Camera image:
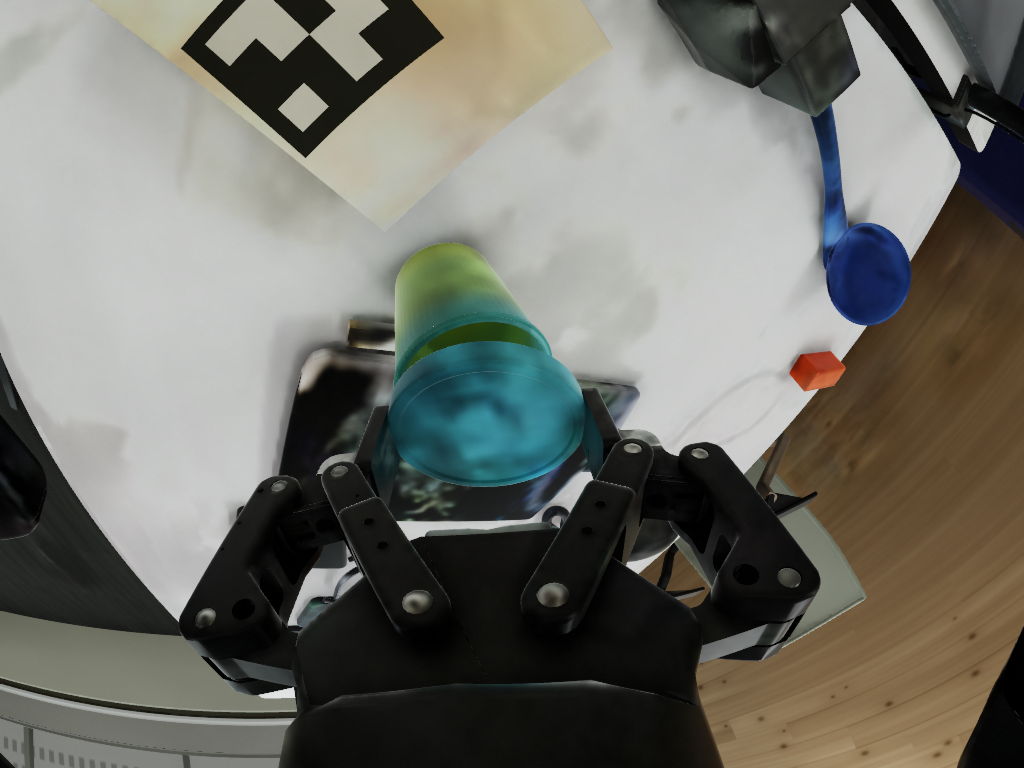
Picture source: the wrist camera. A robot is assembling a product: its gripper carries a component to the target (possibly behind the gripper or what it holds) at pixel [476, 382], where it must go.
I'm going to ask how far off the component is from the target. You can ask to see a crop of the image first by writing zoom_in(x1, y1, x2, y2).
zoom_in(320, 200, 680, 560)
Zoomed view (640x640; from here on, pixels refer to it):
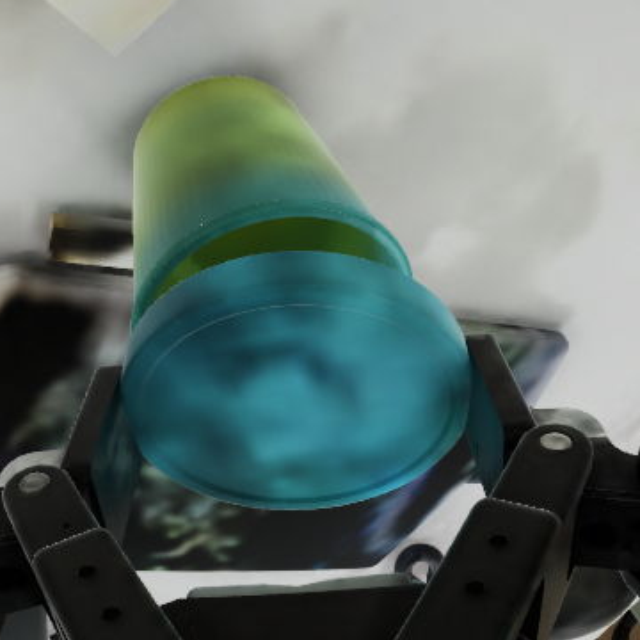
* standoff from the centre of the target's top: 19.7 mm
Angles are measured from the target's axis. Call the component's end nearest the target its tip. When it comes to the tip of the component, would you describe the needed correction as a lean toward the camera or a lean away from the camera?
Toward
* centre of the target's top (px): (277, 325)
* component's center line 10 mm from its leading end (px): (298, 419)
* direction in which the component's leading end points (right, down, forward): [-0.07, -0.71, 0.70]
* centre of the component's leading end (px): (296, 381)
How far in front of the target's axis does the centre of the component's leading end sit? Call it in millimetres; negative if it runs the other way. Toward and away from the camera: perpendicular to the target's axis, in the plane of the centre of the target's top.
2.8
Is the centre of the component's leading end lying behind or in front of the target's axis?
in front
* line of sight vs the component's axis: 49°
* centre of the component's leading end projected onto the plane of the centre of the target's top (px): (274, 316)
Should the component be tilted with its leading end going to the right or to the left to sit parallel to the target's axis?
left
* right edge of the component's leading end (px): (467, 352)
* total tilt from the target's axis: 13°
